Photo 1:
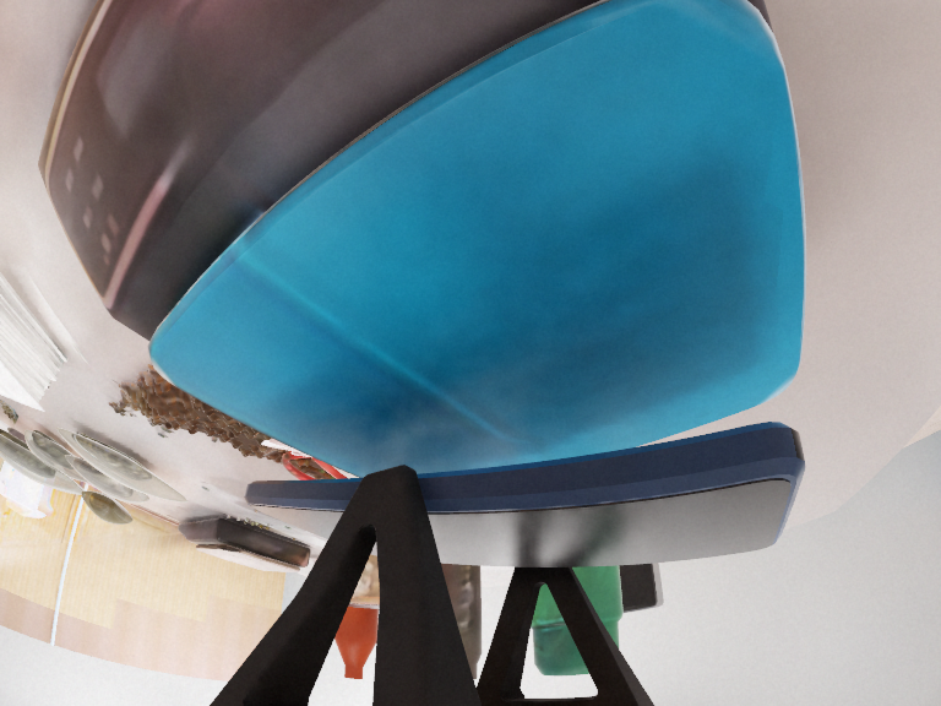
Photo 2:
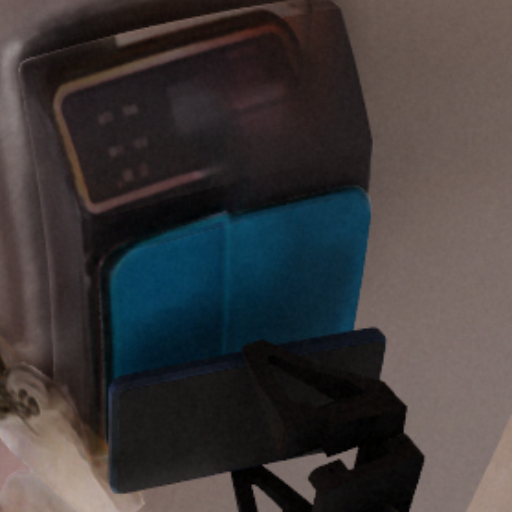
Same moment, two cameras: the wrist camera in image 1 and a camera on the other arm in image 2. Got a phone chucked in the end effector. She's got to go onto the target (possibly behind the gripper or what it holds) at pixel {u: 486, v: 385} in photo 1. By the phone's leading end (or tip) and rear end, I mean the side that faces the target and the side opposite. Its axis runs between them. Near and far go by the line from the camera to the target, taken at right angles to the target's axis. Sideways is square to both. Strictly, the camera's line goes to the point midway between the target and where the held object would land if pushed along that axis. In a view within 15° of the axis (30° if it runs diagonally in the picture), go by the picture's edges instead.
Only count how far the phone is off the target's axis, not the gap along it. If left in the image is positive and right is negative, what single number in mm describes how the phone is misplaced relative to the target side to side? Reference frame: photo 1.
+2 mm
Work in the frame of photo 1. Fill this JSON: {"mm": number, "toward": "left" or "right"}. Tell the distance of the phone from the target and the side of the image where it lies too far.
{"mm": 2, "toward": "left"}
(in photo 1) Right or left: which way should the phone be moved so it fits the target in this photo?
right
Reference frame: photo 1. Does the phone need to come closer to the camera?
Yes.
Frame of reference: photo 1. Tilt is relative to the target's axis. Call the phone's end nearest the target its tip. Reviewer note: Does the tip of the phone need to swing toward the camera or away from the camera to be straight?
The tip needs to swing 2° away from the camera.
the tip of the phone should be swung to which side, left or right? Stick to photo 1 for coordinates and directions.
left
